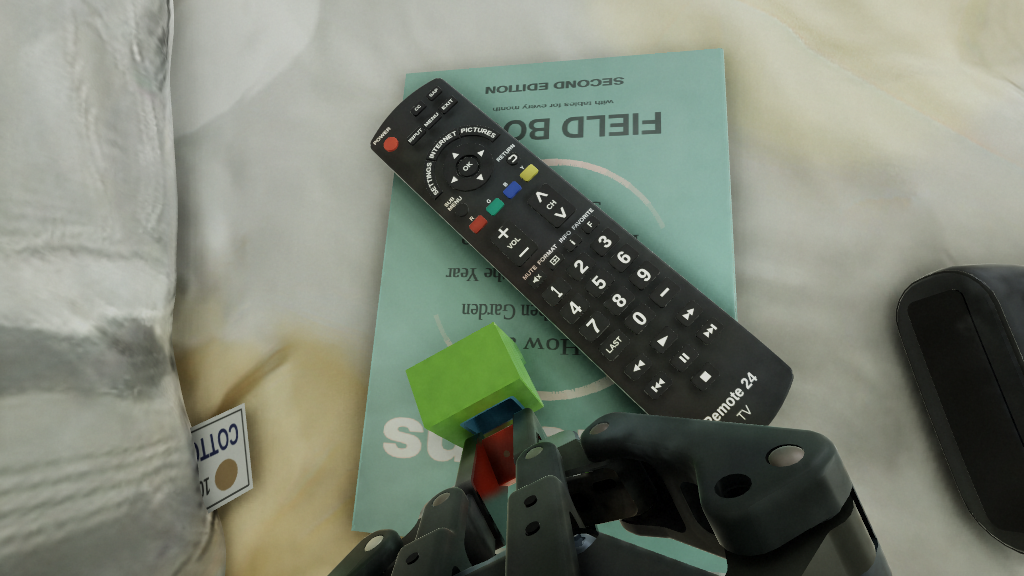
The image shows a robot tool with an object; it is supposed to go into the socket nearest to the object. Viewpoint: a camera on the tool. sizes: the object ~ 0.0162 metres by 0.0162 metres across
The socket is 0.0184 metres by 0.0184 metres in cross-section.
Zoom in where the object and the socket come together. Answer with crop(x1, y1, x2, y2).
crop(450, 360, 560, 470)
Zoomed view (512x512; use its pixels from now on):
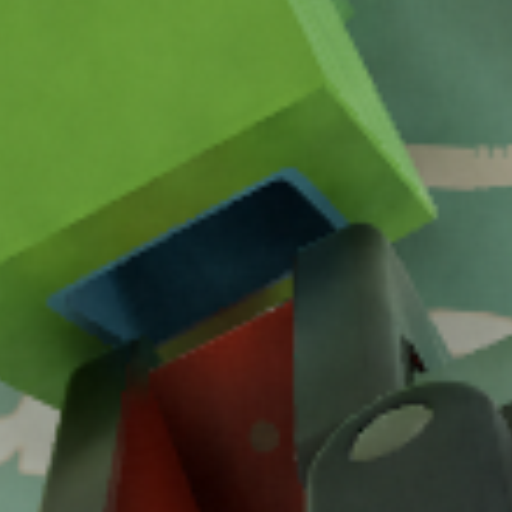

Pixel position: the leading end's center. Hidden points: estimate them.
(246, 342)

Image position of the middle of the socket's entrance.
(209, 267)

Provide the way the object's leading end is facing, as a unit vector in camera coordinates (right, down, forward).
[-0.40, -0.81, 0.43]

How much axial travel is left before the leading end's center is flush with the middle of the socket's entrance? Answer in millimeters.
3.8 mm

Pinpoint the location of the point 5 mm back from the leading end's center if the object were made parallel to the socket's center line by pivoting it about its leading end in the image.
(271, 402)

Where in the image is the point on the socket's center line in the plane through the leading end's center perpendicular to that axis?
(228, 312)

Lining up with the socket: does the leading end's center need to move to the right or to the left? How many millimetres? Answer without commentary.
left, 0.3 mm

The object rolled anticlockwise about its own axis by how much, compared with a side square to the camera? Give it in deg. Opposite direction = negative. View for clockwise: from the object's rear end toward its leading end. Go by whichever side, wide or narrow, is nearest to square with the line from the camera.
10

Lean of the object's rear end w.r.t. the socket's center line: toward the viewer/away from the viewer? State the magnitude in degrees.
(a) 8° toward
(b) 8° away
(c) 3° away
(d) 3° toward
b

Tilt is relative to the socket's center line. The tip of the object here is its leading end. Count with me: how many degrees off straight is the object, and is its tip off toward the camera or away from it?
8 degrees, toward the camera.

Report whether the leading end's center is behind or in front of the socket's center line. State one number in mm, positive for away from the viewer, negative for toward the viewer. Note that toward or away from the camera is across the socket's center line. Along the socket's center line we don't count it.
7.7
